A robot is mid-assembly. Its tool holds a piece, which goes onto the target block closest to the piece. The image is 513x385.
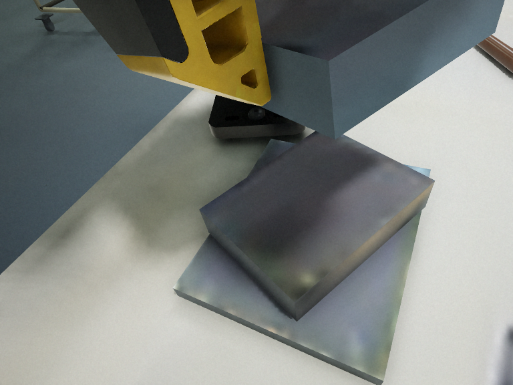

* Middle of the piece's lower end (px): (329, 58)
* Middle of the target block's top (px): (314, 195)
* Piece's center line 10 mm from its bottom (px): (327, 30)
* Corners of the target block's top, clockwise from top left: (198, 209), (325, 123), (435, 180), (296, 308)
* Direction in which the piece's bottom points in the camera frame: [0.23, 0.62, 0.75]
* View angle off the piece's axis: 60°
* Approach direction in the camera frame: [0.13, 0.67, 0.73]
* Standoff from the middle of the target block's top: 65.3 mm
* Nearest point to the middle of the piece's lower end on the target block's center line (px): (313, 69)
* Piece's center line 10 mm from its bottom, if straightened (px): (330, 29)
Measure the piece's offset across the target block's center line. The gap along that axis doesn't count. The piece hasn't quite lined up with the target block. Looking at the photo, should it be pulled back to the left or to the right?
It should be pulled back to the left.
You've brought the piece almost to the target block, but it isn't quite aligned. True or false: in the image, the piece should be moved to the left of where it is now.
True
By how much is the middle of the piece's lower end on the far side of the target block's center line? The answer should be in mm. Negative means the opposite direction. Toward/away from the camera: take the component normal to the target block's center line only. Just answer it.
7.5
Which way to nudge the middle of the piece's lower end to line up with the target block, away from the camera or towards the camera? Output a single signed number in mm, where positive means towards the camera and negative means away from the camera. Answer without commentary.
7.5
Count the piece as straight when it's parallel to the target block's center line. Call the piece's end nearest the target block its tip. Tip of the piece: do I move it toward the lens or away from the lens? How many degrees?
Toward the lens, 3°
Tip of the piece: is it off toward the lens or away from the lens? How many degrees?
Away from the lens, 3°
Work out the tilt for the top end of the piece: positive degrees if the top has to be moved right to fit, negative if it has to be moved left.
+6°
